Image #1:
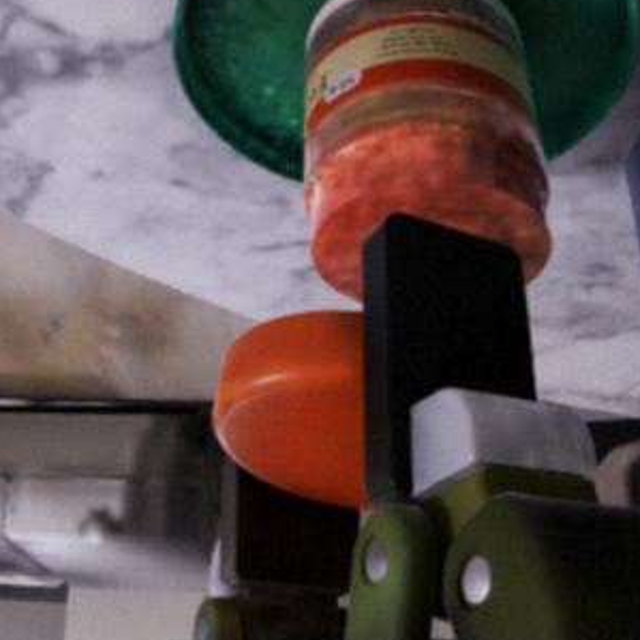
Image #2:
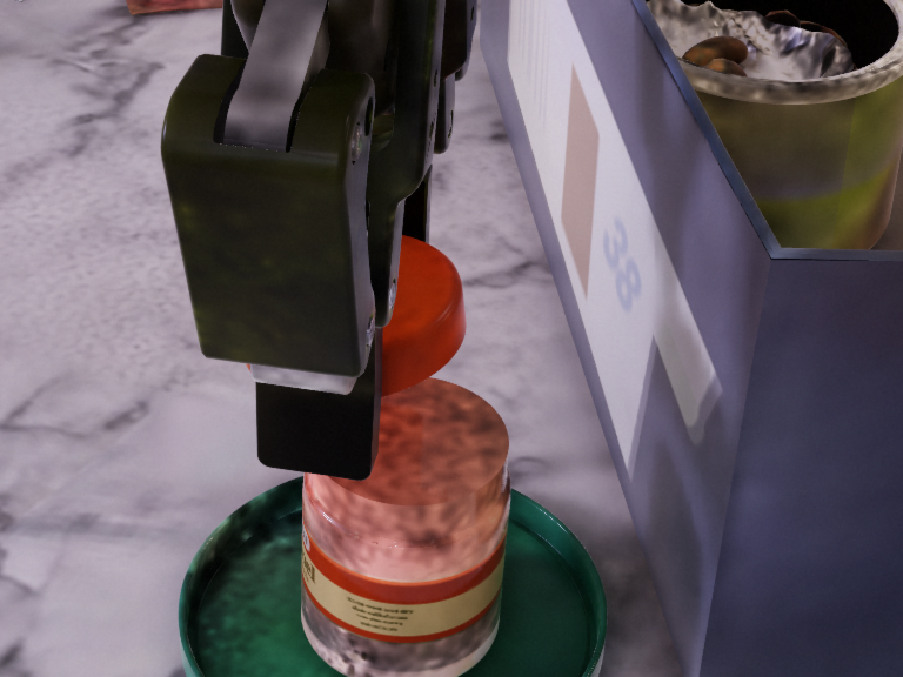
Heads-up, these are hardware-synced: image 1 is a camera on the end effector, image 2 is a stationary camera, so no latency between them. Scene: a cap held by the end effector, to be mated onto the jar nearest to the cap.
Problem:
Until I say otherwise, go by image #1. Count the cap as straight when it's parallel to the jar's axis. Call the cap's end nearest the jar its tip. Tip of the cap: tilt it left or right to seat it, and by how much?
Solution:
Left by 7°

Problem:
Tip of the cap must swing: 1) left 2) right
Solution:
1

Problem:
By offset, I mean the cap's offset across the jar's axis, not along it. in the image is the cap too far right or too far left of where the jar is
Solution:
too far left

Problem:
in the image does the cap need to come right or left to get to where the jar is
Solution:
right

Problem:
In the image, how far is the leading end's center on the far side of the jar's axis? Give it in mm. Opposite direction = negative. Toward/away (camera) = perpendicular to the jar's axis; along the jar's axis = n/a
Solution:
-3

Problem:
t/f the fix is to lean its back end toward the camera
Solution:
false

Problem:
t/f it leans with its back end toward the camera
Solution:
true
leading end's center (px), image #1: (367, 392)
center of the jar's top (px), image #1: (432, 254)
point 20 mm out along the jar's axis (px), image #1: (438, 365)
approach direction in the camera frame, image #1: [-0.03, -0.87, 0.49]
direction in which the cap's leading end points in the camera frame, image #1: [0.10, -0.82, 0.56]
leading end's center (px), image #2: (354, 335)
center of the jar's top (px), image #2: (409, 437)
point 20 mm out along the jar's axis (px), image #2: (412, 358)
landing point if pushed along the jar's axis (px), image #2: (353, 438)
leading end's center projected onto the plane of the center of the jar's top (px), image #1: (365, 245)
